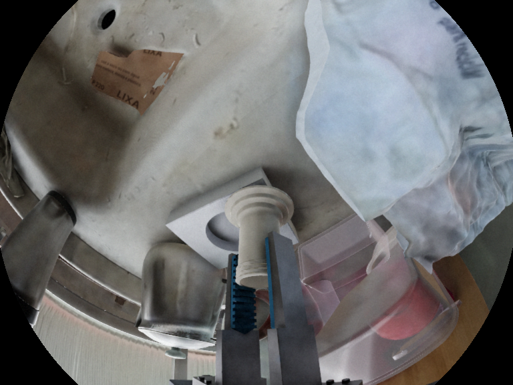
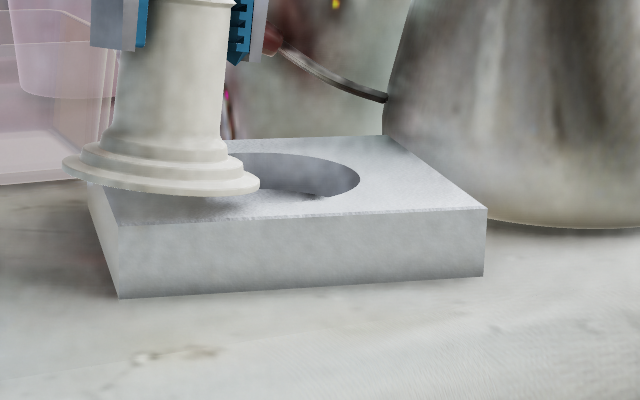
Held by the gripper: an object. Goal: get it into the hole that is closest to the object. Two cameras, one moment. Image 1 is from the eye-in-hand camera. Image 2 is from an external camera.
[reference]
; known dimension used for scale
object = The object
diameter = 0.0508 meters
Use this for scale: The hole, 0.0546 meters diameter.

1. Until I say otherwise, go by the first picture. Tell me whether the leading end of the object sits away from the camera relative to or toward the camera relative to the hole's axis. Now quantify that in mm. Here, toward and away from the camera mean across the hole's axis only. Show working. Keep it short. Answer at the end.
The first picture: leading end at x=259, y=211, hole at x=236, y=233
The second picture: leading end at x=161, y=177, hole at x=261, y=175
Let g be the gap along the axis, d the offset away from the first picture's camera, and s the offset to the right in the first picture
s ≈ 18.9 mm
In the first picture it looks -16.6 mm out along the axis: 0.76 g + 0.65 d - 0.05 s = -16.6
In the second picture it looks -0.7 mm out along the axis: 0.97 g + 0.25 d + 0.06 s = -0.7
Solving: g = 6.2 mm, d = -31.3 mm
Final answer: Toward, 31.3 mm
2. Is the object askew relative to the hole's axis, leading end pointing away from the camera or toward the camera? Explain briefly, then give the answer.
If it were straight, the object would be seen about 42° from end-on
It's seen about 49° from end-on
Its tail end leans 49 - 42 = 7° away from the camera, so its leading end points toward the camera
Final answer: Toward
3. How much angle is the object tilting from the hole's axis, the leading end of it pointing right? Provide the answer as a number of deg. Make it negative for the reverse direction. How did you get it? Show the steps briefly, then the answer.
Leading end at x=259, y=211
50 mm back along its center line: x=260, y=276
If it were straight, that would be at x=267, y=271
The difference has a component of 6.0 px left
At about 1.78 px/mm, that's 6.0 / 1.78 = 3.4 mm
Its tail end leans asin(3.4 / 50) = 4° that way, so its leading end points right
Final answer: 4
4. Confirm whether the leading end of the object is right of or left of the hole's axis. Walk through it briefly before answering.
Leading end at x=259, y=211, hole at x=236, y=233
Gap along the axis ≈ 5.8 mm
Pushed straight in, it lands at x=258, y=205
Its miss has a component of 23.2 px right
Scale that way ≈ 1.23 px/mm
Offset = 23.2 / 1.23 = 18.9 mm
Final answer: Right
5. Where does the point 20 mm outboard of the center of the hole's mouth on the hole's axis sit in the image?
x=236, y=252
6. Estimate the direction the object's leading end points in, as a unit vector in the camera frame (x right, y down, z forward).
[-0.01, -0.69, 0.73]
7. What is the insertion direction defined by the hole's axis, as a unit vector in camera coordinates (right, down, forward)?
[-0.07, -0.59, 0.80]
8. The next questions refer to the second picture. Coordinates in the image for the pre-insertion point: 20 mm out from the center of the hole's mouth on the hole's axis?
x=263, y=105
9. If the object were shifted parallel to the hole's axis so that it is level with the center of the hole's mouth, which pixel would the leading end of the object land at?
x=161, y=198
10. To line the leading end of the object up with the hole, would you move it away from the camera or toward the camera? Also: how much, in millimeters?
Away, 24.0 mm
